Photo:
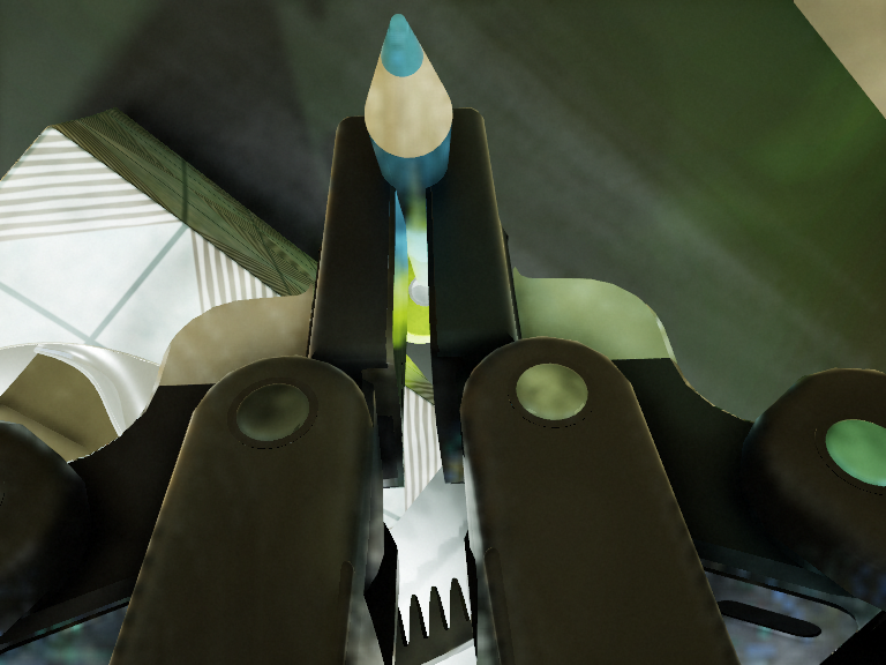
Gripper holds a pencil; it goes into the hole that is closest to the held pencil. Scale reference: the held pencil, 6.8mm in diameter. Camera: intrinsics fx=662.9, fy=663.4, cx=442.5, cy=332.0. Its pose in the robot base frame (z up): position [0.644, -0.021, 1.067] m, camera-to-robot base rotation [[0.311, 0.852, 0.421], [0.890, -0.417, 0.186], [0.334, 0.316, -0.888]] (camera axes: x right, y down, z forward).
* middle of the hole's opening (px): [424, 290]
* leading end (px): [426, 276]
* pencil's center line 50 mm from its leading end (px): [424, 259]
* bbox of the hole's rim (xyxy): [411, 277, 438, 303]
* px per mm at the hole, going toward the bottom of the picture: 2.7
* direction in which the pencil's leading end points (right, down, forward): [-0.02, -0.01, 1.00]
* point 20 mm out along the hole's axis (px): [431, 277]

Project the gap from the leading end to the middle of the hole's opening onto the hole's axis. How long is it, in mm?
Hard to tell from nearly end-on: about 8 to 33 mm. A look from the side would settle it.
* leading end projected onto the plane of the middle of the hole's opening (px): [418, 295]

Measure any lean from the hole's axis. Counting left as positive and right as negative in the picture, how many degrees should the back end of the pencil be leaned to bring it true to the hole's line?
-7°

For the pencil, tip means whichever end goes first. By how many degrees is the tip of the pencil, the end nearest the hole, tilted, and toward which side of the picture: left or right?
7° to the right

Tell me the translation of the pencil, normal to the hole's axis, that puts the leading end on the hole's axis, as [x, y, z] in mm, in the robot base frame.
[-0.4, 2.9, -0.3]

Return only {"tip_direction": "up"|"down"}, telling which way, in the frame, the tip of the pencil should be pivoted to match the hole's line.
{"tip_direction": "down"}

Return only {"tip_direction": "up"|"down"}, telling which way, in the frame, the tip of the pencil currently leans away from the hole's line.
{"tip_direction": "up"}

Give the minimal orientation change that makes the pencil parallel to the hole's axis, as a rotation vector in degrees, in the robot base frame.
[-9, -5, -5]

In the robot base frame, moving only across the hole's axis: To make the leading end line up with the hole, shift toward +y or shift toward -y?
+y

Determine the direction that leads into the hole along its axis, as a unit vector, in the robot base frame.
[0.50, 0.00, -0.86]

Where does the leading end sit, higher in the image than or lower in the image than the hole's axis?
lower

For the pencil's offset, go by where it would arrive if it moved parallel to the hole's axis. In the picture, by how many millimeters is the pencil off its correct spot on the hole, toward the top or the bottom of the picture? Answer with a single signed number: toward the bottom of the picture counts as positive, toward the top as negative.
+1.7 mm
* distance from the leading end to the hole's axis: 2.9 mm
